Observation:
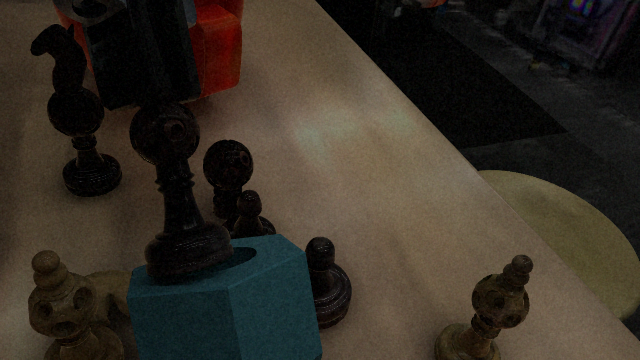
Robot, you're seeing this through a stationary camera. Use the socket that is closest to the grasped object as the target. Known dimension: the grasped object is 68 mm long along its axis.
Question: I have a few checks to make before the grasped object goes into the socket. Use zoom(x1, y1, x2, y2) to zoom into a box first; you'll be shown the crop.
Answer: zoom(50, 40, 350, 340)
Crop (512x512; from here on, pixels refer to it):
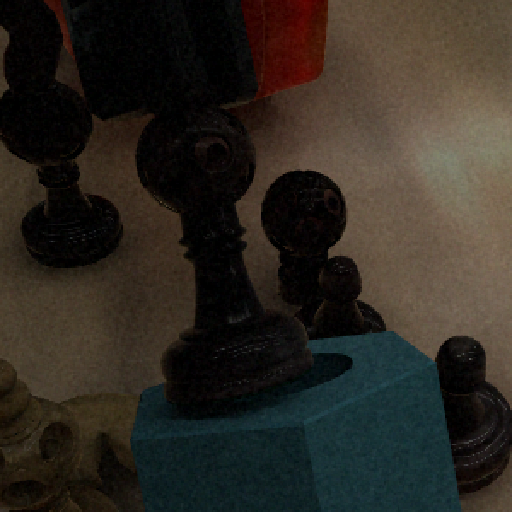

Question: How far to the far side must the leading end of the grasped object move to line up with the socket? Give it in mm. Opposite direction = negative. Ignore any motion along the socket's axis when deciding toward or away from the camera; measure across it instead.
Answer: 8.0

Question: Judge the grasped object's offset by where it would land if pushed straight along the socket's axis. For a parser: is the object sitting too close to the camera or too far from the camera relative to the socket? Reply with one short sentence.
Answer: It is too close to the camera.

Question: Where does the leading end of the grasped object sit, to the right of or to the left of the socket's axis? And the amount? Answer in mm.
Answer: 7.7 mm left

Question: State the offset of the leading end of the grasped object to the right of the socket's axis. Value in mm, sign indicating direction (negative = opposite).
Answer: -7.7

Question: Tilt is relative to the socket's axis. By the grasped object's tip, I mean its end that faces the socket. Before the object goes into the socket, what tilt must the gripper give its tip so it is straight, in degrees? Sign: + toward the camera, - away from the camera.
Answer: -2°

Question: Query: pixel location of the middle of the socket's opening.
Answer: [281, 375]

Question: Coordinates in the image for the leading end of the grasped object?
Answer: [241, 381]

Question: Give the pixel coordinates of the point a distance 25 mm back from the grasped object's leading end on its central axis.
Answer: [215, 254]

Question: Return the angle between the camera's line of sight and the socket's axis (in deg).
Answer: 75

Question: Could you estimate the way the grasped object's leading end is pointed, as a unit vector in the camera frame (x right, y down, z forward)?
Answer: [0.17, 0.98, 0.10]

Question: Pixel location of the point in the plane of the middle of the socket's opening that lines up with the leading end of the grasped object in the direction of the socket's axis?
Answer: [244, 395]

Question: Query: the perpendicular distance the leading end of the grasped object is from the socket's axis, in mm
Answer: 11.1
